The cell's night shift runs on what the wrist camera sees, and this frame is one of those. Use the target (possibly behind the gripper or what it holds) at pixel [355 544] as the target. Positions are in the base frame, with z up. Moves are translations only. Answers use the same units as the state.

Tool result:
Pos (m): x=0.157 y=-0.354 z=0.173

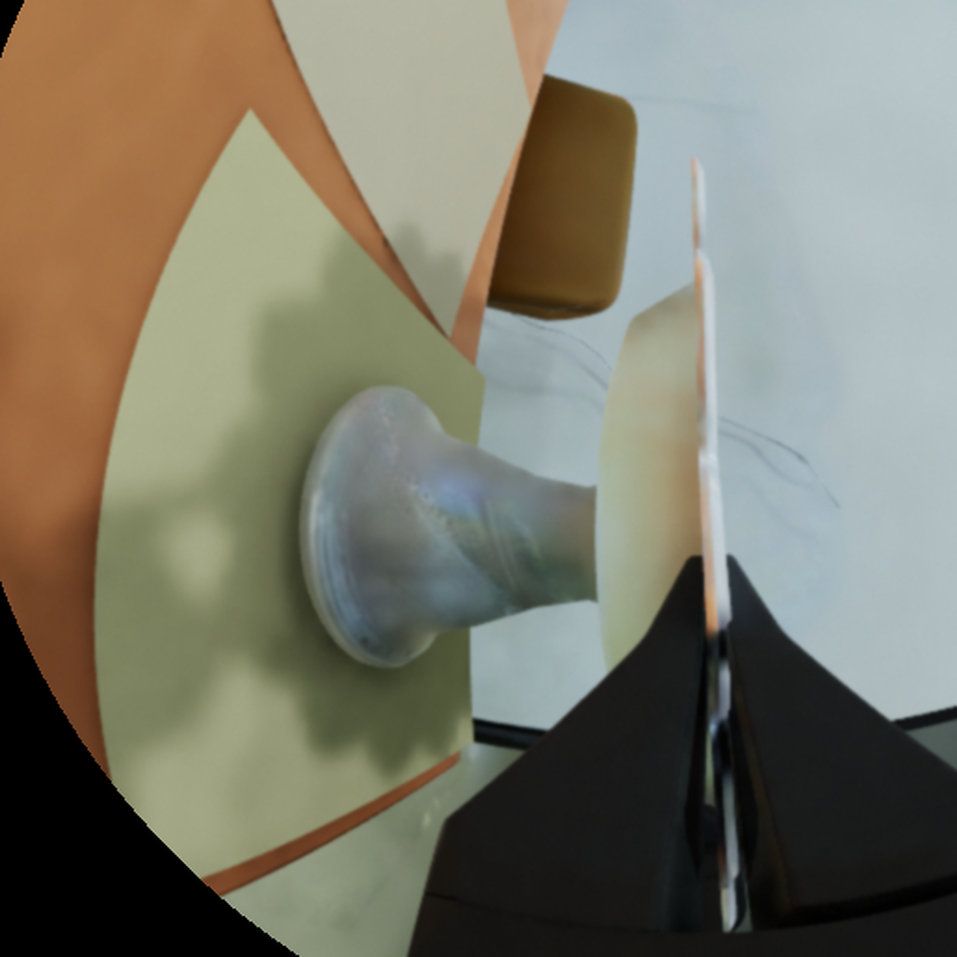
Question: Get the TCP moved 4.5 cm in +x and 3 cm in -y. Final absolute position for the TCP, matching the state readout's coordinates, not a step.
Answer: x=0.202 y=-0.384 z=0.173
